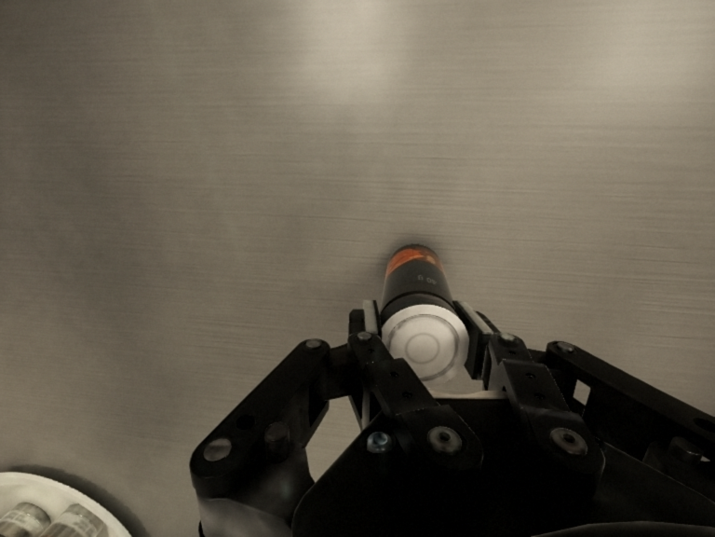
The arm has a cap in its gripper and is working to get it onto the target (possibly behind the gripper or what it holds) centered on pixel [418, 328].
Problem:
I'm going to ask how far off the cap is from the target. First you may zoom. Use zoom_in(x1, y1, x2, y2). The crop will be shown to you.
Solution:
zoom_in(330, 220, 490, 380)
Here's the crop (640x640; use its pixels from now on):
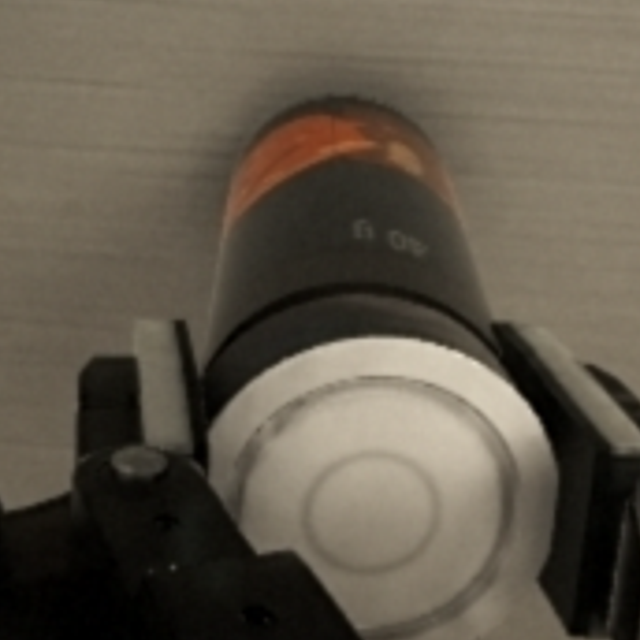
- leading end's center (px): [350, 457]
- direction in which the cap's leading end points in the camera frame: [-0.01, -0.28, 0.96]
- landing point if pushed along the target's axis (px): [347, 416]
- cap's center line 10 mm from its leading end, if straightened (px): [353, 505]
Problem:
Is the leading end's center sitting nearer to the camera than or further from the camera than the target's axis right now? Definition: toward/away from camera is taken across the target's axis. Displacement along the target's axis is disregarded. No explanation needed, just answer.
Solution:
nearer
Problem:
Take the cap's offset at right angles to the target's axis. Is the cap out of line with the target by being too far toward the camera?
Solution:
Yes
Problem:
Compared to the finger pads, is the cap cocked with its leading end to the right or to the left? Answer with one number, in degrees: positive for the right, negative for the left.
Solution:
+1
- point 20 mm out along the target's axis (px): [361, 523]
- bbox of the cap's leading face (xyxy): [177, 295, 523, 608]
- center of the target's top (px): [355, 431]
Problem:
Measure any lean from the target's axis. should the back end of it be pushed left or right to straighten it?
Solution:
left
